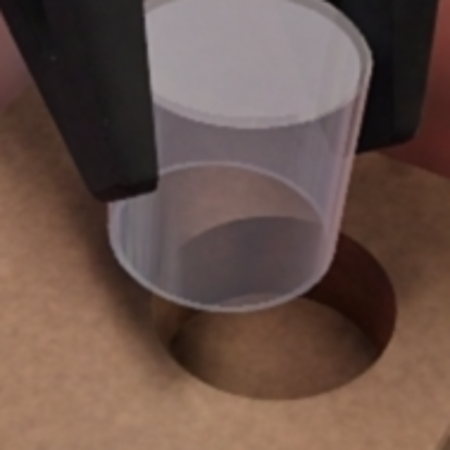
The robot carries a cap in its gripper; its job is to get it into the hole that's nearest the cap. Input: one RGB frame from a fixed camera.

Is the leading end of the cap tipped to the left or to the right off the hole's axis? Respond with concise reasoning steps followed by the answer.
Leading end at (221, 231)
20 mm back along its center line: (237, 83)
If it were straight, that would be at (218, 90)
The difference has a component of 18.8 px to the right
At about 10.14 px/mm, that's 18.8 / 10.14 = 1.9 mm
Its top leans asin(1.9 / 20) = 5° that way, so its leading end points to the left
Final answer: left
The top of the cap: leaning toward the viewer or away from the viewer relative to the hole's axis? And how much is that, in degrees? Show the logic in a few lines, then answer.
Leading end at (221, 231)
20 mm back along its center line: (237, 83)
If it were straight, that would be at (218, 90)
The difference has a component of 7.5 px away from the viewer
At about 6.39 px/mm, that's 7.5 / 6.39 = 1.2 mm
Its top leans asin(1.2 / 20) = 3° that way, so its leading end points toward the viewer
Final answer: 3° away
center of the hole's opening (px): (272, 301)
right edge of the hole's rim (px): (396, 303)
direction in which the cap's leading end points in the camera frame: [0.00, 0.73, 0.69]
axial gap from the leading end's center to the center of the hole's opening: 12.0 mm
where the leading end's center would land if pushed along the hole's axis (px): (222, 301)
